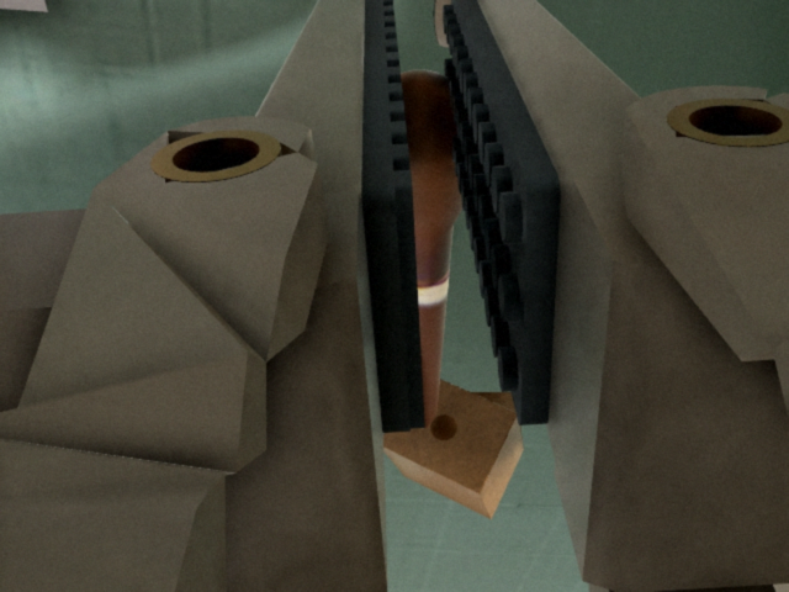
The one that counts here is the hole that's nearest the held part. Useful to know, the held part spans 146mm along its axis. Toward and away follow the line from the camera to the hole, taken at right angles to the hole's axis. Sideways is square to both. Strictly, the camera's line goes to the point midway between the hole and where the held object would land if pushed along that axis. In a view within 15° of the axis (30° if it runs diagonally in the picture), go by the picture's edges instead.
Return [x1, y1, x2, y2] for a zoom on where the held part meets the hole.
[370, 360, 500, 490]
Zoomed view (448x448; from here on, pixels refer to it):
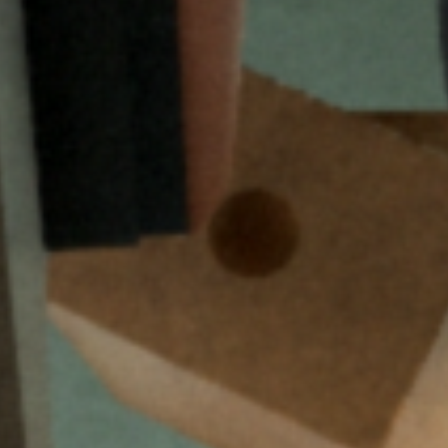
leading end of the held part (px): (186, 214)
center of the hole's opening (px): (254, 233)
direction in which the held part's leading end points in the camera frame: [0.04, 0.39, 0.92]
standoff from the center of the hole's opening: 16.3 mm
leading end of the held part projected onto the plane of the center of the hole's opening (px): (214, 264)
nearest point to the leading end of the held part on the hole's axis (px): (229, 181)
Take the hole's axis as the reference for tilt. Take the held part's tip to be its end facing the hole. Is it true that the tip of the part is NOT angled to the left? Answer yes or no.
no
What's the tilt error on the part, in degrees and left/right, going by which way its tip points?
6.8° left
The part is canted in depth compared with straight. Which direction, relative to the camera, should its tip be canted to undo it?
Toward the camera
